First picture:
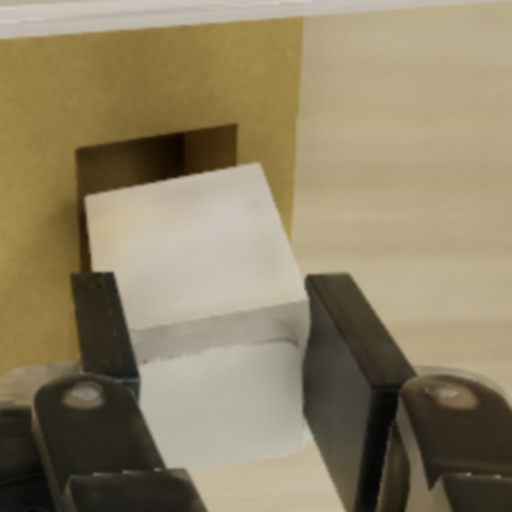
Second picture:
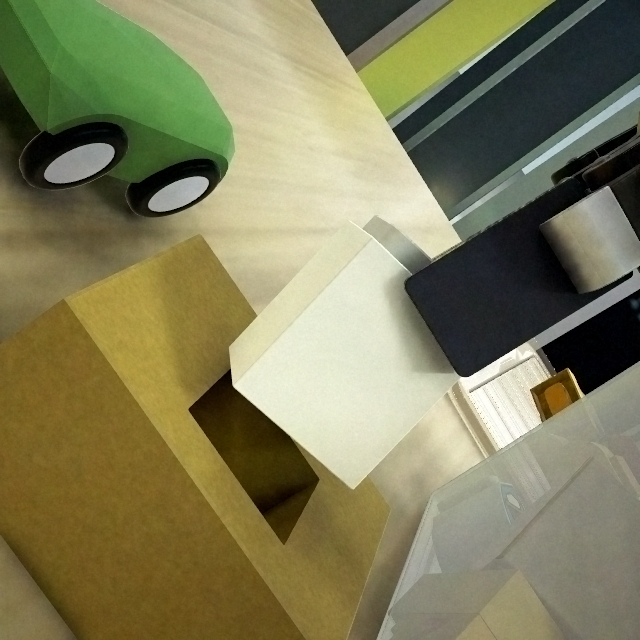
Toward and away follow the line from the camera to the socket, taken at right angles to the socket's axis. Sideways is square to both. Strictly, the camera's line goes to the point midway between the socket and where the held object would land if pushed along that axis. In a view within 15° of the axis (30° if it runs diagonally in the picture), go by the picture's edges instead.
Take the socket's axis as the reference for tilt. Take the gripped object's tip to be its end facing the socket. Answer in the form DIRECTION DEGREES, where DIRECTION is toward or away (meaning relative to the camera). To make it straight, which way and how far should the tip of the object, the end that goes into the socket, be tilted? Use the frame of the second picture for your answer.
away 13

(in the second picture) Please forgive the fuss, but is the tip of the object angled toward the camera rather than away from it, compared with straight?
Yes

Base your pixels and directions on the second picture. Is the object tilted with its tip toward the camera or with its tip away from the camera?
It's tilted 13° with its tip toward the camera.

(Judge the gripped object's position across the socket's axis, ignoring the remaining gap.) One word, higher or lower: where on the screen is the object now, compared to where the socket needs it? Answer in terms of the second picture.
higher

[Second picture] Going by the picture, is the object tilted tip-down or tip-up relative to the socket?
tip-down

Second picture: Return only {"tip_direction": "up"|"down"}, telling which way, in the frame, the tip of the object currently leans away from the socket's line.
{"tip_direction": "down"}

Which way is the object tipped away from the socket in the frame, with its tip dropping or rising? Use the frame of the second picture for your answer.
dropping

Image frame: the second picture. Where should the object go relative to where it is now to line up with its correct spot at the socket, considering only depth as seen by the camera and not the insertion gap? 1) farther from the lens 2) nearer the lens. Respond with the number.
1

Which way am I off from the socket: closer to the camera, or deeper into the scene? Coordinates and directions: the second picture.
Closer to the camera.
